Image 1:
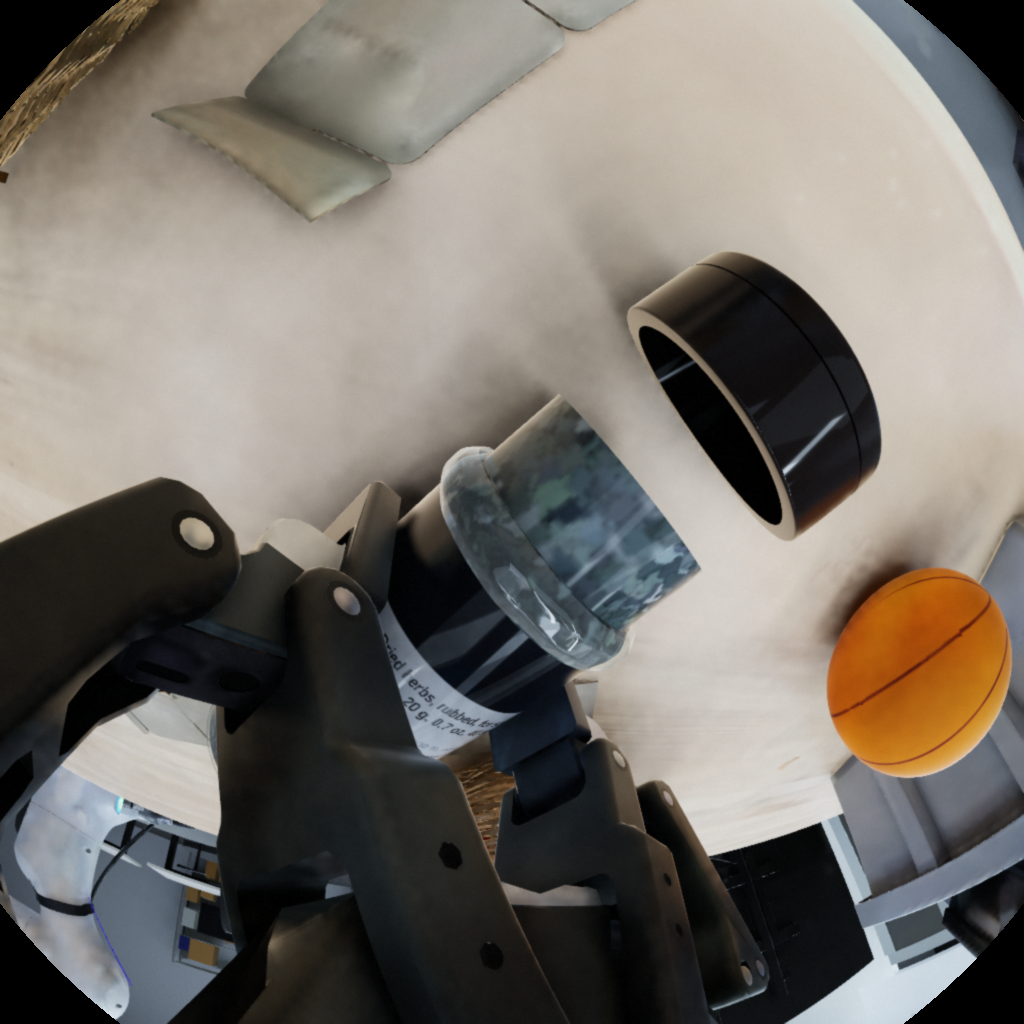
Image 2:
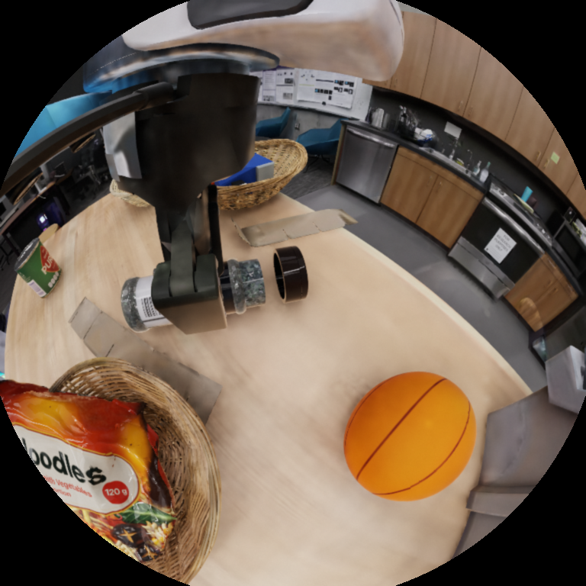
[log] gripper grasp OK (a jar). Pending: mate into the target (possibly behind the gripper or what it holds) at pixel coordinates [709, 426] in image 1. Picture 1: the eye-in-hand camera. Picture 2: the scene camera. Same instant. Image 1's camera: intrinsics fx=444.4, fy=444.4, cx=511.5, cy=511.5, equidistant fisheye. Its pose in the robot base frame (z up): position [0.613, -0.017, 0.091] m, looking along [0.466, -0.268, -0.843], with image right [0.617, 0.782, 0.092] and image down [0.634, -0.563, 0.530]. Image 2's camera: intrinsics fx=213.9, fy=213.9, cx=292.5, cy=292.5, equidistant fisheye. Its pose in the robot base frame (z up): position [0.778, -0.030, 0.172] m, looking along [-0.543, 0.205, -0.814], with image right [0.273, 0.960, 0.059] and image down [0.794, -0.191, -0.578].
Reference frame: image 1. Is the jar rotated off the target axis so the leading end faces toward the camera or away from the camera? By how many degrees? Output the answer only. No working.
Away, 3°
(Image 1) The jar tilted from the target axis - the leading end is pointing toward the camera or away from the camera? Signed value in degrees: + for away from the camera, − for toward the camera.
3
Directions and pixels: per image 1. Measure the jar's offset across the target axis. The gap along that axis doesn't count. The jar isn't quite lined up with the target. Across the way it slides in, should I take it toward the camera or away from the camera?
toward
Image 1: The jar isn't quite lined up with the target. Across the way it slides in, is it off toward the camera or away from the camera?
away
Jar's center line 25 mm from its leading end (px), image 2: (232, 286)
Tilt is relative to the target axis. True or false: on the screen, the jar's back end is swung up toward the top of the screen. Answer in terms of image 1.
False
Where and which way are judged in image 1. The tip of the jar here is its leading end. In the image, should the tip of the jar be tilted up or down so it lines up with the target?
down
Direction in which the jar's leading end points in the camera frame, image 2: [0.94, -0.18, 0.29]
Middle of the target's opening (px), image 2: (278, 276)
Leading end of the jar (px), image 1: (631, 481)
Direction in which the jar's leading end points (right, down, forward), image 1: [0.75, -0.63, -0.22]
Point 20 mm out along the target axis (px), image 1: (619, 489)
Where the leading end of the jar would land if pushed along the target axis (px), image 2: (279, 278)
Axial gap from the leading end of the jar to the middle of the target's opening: 17.5 mm
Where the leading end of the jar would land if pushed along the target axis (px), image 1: (707, 427)
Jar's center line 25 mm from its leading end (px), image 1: (528, 564)
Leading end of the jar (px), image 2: (259, 281)
